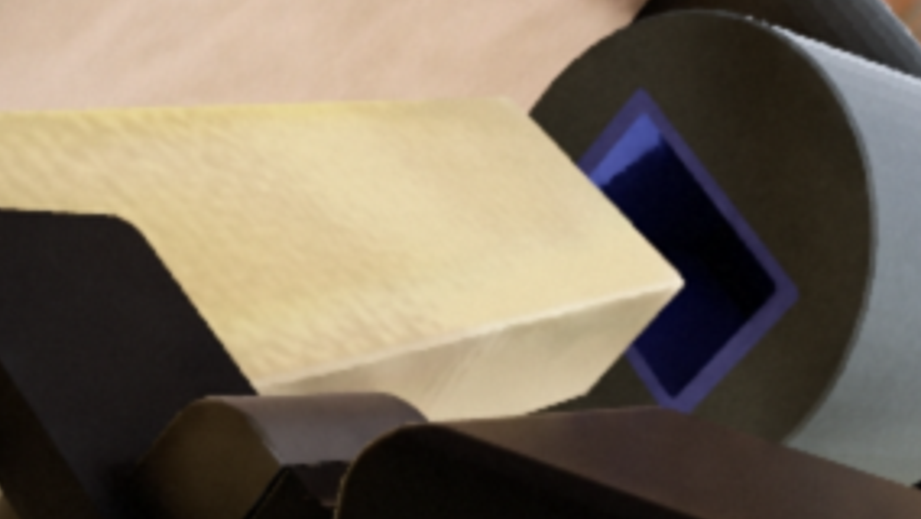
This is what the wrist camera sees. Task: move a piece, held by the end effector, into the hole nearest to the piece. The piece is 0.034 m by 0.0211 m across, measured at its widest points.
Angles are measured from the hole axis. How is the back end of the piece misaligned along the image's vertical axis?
Tilted down
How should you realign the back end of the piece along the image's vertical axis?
Tilt it up
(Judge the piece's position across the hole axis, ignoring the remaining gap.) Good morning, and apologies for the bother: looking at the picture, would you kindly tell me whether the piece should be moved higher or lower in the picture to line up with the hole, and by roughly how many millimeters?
Higher, by 2 mm
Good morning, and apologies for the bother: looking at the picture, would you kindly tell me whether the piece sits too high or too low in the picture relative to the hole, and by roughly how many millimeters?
Too low, by 2 mm
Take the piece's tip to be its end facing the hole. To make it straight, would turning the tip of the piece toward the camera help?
Yes
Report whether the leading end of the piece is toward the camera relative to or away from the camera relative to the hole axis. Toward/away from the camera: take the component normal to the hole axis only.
toward
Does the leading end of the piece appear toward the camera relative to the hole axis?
yes
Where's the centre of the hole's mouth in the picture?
[657, 254]
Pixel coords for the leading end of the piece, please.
[546, 245]
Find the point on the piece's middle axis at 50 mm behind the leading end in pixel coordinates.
[322, 285]
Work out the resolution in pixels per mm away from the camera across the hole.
5.6
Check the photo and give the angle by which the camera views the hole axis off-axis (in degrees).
38°
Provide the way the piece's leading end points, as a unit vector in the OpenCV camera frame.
[0.53, -0.18, 0.83]
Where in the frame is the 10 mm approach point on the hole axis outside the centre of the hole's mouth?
[614, 246]
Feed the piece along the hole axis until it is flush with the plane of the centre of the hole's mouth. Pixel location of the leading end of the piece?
[681, 269]
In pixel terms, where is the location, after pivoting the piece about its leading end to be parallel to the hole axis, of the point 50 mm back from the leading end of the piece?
[248, 192]
